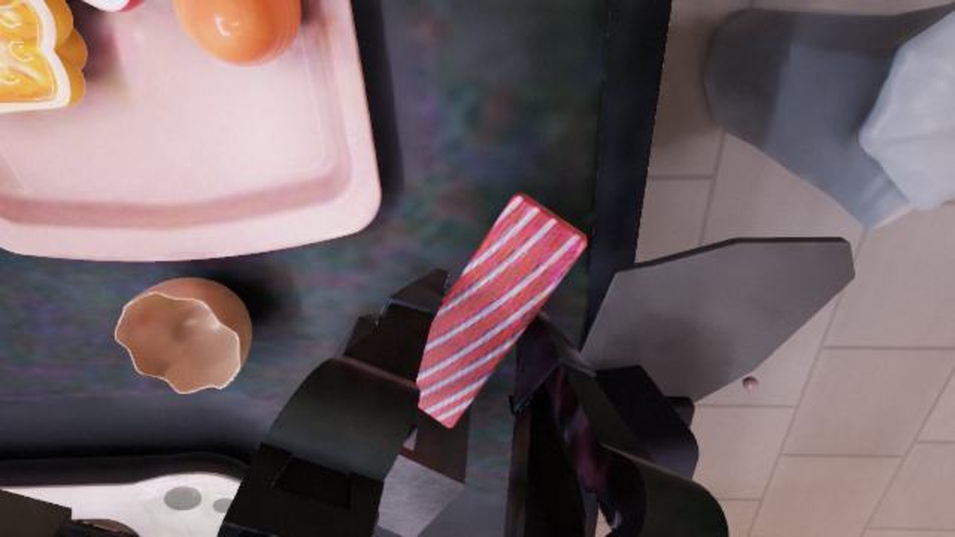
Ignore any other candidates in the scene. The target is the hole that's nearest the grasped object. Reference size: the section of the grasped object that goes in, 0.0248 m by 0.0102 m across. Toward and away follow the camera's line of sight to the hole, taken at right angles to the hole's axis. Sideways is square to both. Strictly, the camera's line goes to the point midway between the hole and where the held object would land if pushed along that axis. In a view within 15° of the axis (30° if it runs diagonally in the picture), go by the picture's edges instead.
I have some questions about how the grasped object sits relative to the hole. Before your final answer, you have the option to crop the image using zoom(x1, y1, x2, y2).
zoom(290, 150, 670, 530)
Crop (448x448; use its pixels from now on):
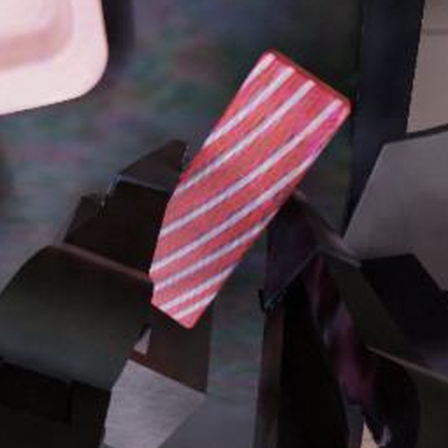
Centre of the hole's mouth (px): (109, 321)
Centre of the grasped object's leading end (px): (157, 296)
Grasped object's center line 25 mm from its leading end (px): (204, 228)
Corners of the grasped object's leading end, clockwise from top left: (127, 263), (198, 312), (189, 331), (114, 278)
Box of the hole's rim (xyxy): [63, 287, 151, 355]
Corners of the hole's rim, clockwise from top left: (73, 287), (151, 325), (145, 355), (63, 316)
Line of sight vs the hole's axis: 45°
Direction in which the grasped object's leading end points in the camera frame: [-0.53, 0.80, 0.29]
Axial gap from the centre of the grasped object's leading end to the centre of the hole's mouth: 12.6 mm
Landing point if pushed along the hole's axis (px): (136, 323)
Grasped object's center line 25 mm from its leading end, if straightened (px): (204, 237)

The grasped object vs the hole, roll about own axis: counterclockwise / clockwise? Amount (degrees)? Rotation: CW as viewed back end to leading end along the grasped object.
15° clockwise

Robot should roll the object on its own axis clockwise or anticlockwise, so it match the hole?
anticlockwise

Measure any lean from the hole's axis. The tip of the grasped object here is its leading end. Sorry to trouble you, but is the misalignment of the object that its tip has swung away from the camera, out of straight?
No

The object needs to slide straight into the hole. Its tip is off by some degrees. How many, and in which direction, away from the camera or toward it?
8 degrees, toward the camera.

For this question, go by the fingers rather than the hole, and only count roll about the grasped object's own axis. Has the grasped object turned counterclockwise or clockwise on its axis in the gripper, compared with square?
Clockwise

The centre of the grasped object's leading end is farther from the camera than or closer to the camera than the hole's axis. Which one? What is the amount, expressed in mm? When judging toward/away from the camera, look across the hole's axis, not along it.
5.9 mm farther
